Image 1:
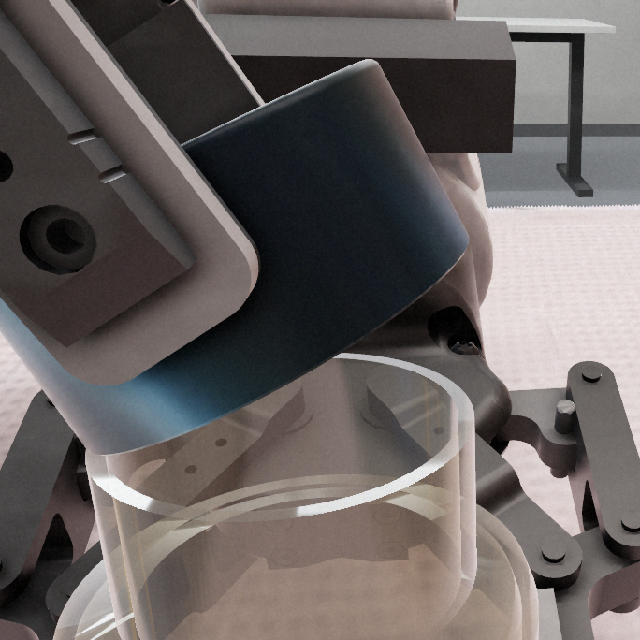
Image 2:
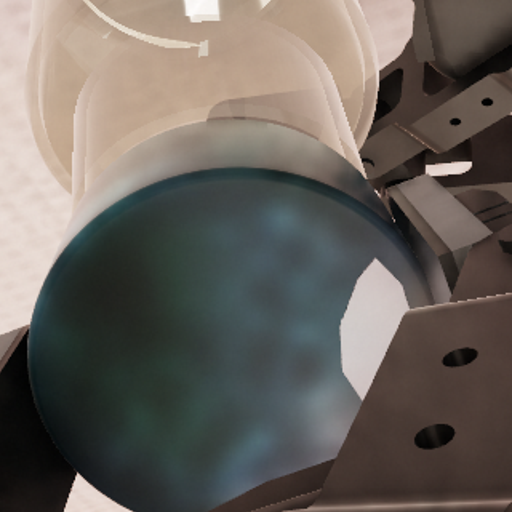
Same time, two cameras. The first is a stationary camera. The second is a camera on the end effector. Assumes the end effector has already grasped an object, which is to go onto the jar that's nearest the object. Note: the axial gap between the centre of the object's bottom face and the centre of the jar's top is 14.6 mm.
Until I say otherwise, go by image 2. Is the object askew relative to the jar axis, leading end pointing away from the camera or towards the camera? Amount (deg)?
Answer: Away, 26.3°
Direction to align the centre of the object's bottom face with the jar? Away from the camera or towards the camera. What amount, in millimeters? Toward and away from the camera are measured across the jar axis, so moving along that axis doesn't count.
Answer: Towards, 1 mm
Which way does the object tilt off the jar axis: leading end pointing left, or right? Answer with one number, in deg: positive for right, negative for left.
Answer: 1.7
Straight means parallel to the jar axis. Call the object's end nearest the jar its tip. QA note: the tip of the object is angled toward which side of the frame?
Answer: Right
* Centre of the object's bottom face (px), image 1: [285, 331]
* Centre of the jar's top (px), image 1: [290, 421]
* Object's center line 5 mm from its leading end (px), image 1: [267, 301]
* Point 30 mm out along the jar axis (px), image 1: [271, 227]
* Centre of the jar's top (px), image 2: [221, 222]
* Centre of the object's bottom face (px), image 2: [230, 286]
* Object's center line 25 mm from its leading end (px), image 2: [235, 359]
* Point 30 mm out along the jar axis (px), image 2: [241, 357]
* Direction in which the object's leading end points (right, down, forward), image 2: [-0.01, -0.35, 0.94]
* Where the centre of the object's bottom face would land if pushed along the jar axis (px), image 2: [221, 225]
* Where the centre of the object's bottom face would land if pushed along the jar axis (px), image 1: [294, 422]
